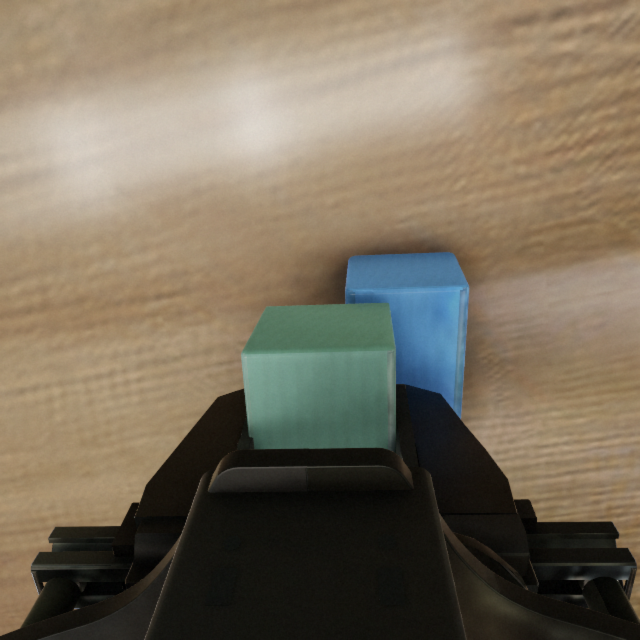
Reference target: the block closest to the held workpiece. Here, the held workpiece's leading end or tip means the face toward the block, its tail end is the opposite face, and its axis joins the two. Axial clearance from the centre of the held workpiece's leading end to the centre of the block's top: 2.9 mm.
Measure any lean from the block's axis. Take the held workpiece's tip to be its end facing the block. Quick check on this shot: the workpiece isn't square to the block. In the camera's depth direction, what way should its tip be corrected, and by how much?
Toward the camera, 4°
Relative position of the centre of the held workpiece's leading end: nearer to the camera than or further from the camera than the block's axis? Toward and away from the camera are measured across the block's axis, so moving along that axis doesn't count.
further
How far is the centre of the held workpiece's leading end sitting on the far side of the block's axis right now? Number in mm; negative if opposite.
3.2
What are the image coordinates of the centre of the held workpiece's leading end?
(331, 417)
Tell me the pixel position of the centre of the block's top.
(405, 397)
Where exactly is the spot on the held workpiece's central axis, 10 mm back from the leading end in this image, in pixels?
(330, 437)
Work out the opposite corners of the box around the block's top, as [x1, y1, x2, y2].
[345, 285, 470, 490]
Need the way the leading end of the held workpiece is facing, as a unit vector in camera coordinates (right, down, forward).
[0.04, -0.32, 0.95]
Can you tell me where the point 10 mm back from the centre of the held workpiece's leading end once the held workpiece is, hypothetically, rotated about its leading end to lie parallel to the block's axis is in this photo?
(330, 440)
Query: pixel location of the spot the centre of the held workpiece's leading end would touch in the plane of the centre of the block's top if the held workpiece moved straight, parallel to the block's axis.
(331, 411)
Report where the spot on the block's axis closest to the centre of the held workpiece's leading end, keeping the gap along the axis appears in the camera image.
(406, 403)
